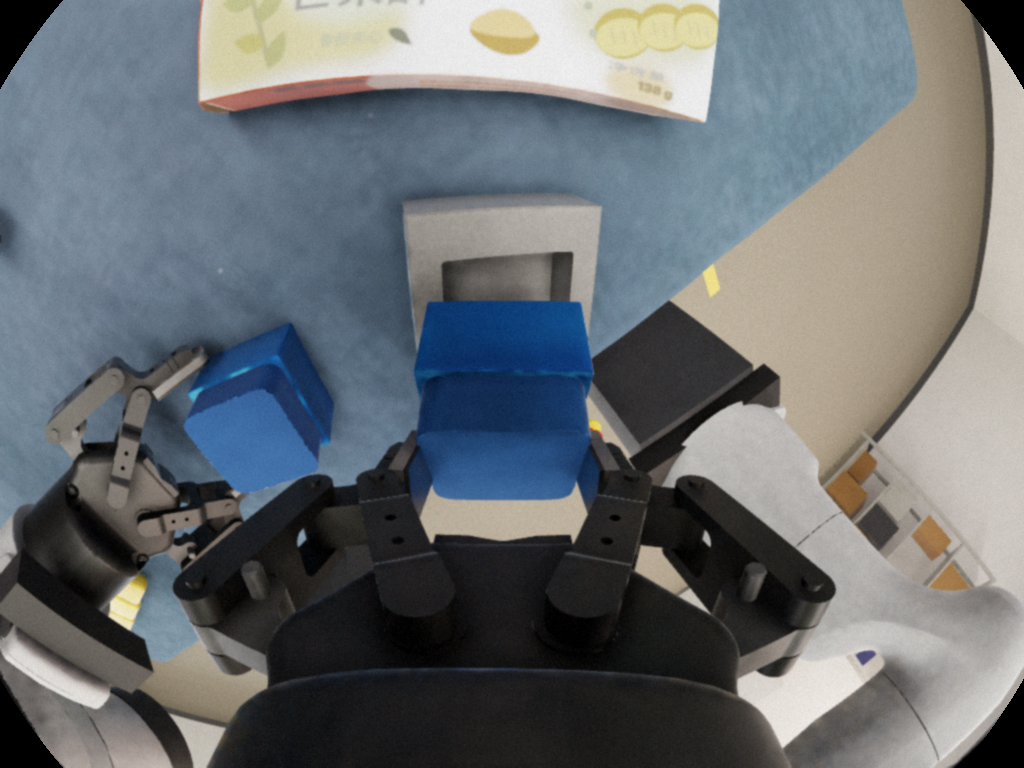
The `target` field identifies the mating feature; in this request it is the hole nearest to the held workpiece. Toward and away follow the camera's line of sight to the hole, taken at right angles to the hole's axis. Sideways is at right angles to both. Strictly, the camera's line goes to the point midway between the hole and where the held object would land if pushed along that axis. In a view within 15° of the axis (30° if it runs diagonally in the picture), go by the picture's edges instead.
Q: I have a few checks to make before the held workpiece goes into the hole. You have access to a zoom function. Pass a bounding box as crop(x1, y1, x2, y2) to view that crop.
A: crop(360, 210, 680, 530)
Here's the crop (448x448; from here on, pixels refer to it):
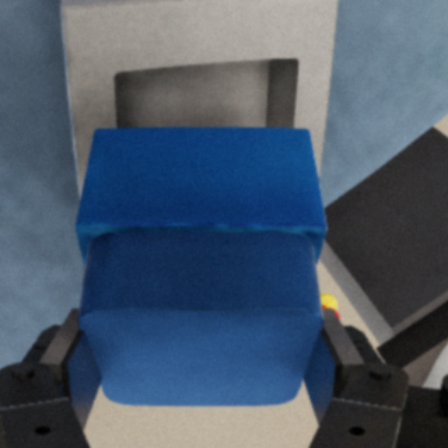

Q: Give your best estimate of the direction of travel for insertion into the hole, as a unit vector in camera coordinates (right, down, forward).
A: [-0.28, -0.56, 0.78]

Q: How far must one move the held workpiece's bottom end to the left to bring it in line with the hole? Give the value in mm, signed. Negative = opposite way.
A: -11

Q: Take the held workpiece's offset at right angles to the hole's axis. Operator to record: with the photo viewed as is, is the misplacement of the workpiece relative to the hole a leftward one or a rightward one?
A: Leftward

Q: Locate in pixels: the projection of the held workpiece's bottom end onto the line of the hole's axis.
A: [226, 176]

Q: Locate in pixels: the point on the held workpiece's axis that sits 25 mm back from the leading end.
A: [201, 262]

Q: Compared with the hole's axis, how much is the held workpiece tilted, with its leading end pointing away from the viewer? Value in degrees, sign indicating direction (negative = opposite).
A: -9

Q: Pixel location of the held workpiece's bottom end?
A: [201, 201]

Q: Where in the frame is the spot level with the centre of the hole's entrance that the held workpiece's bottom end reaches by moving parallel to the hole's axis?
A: [186, 172]

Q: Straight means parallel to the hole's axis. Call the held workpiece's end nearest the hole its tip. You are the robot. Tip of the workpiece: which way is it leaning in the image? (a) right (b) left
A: a

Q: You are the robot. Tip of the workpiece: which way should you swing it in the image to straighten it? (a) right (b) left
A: b

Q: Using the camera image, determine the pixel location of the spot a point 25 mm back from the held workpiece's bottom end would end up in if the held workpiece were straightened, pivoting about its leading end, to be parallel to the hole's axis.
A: [224, 243]

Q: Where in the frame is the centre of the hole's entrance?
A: [209, 149]

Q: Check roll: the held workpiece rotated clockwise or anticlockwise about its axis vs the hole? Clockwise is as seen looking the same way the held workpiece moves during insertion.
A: anticlockwise

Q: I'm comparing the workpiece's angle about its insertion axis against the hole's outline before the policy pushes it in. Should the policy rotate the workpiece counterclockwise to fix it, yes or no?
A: No.

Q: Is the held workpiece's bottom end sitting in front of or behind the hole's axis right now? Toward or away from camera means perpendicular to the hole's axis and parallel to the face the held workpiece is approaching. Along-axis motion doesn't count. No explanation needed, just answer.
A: behind

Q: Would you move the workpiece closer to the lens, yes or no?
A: Yes

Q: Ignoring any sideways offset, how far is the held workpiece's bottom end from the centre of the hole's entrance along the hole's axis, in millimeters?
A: 21 mm

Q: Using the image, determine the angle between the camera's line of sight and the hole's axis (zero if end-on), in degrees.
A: 30
